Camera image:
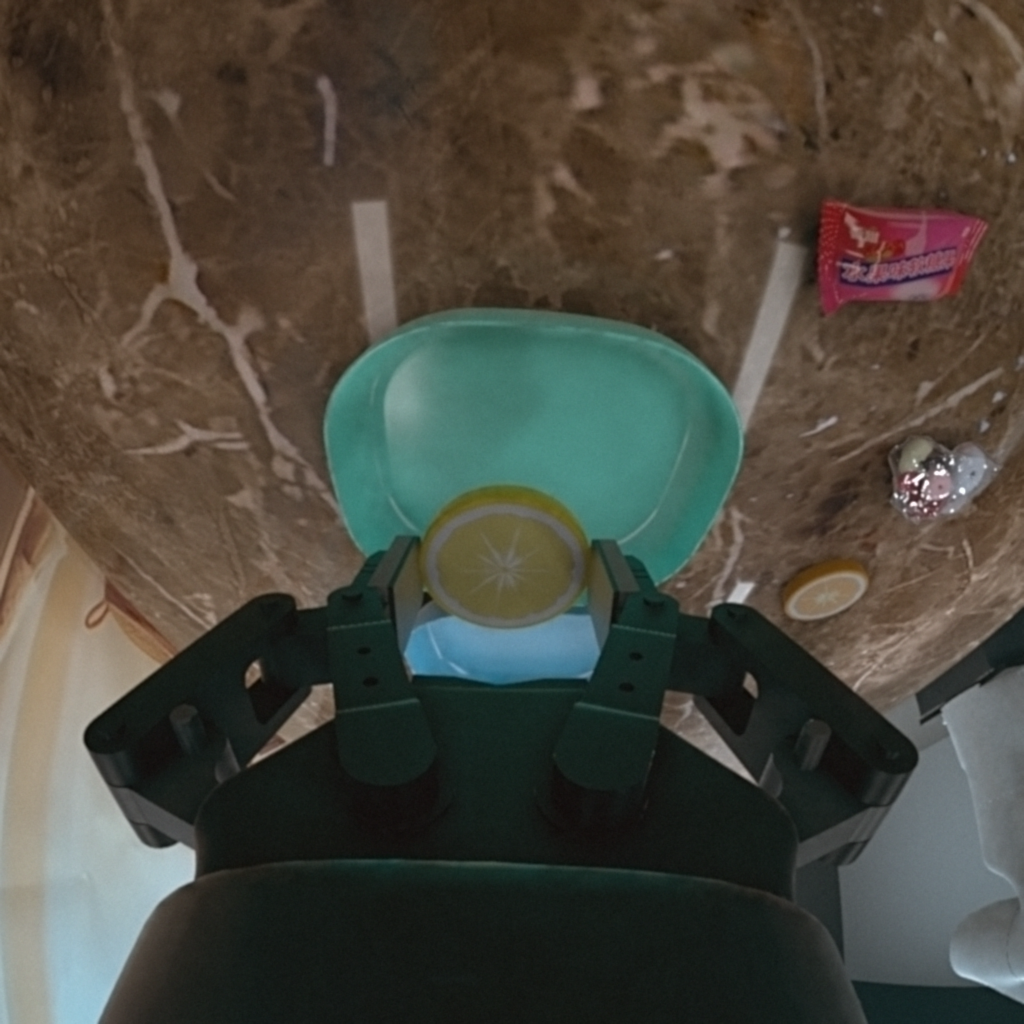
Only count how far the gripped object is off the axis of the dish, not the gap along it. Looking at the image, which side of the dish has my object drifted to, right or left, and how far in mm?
Left, 6.8 mm
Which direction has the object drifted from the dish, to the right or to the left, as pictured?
It has drifted to the left.
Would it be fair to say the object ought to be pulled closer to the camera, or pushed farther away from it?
pulled
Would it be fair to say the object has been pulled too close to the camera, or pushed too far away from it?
pushed
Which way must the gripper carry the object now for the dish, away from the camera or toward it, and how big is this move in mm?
Toward the camera, 1.1 mm.
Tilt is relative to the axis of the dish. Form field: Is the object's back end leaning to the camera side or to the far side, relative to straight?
The back end leans 16° to the camera side.
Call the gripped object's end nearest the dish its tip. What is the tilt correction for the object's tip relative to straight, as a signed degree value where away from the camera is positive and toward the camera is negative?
-16°
